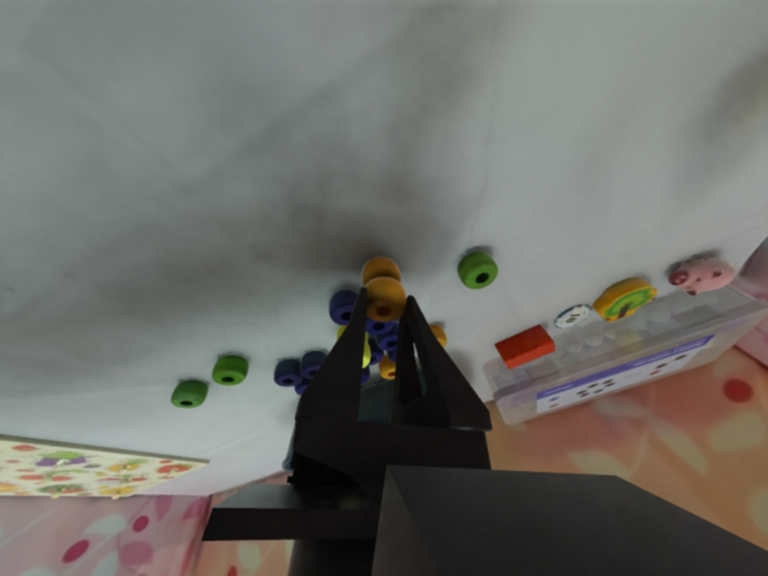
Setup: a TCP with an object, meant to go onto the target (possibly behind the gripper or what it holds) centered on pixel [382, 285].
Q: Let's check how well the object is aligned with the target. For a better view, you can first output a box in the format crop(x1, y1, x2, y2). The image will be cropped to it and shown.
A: crop(330, 220, 430, 320)
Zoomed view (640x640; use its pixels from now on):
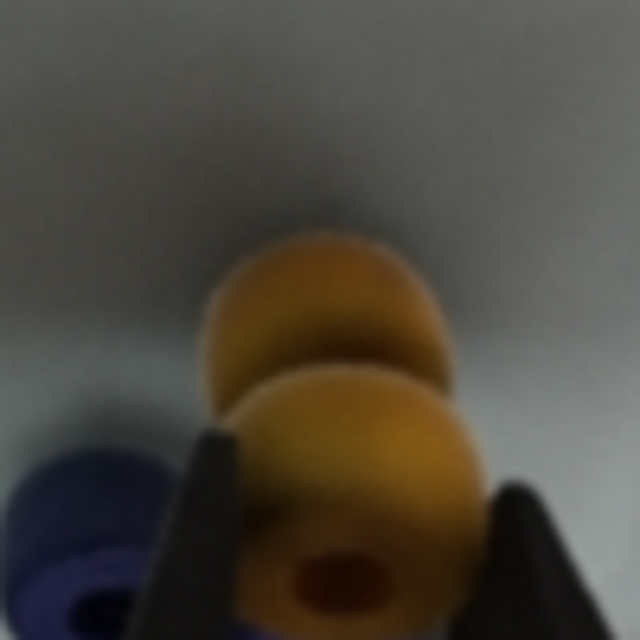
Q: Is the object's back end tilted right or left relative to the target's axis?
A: Left
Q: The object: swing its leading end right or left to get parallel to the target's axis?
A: Left
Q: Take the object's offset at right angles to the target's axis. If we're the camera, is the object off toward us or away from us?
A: toward us
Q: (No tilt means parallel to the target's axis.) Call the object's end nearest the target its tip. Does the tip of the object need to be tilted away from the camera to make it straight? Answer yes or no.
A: yes
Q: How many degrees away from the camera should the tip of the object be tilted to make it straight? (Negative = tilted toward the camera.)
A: 4°
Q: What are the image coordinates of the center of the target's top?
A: (338,419)
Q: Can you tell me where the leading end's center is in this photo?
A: (345,441)
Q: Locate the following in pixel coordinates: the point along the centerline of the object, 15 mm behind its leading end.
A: (344,556)
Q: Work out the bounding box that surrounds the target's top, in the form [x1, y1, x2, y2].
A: [225, 330, 449, 499]
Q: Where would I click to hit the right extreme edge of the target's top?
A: (449,392)
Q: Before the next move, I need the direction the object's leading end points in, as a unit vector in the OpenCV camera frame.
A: [0.01, -0.75, 0.66]
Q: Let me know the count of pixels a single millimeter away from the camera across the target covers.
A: 6.6
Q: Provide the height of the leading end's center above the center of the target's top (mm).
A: 8.3 mm
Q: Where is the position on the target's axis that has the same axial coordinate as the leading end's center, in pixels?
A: (350,471)
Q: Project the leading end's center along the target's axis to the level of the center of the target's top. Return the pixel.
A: (333,389)
